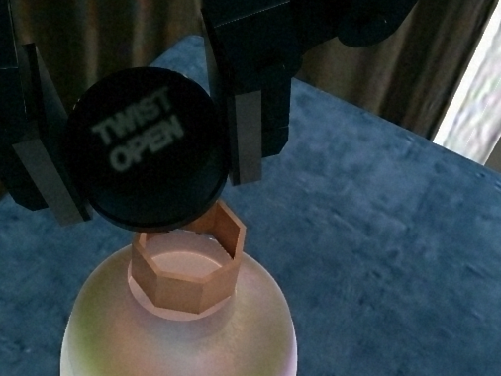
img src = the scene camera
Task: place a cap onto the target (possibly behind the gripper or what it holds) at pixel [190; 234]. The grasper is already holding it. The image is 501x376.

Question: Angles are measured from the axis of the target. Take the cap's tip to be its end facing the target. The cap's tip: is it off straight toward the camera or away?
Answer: Away, by 14°.
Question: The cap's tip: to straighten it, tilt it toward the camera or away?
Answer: Toward, by 14°.
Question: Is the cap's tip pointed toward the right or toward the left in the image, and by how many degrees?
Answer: Toward the right, 9°
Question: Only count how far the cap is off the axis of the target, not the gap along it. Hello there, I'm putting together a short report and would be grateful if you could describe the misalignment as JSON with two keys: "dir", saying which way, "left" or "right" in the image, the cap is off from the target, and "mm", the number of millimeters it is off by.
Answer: {"dir": "left", "mm": 9.5}
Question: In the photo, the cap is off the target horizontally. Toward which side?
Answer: The left side
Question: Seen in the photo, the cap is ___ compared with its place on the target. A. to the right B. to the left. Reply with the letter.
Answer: B
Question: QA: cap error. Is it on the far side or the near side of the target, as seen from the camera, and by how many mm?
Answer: Far side, 5.7 mm
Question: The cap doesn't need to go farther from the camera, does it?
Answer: No, it doesn't.
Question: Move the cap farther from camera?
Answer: No
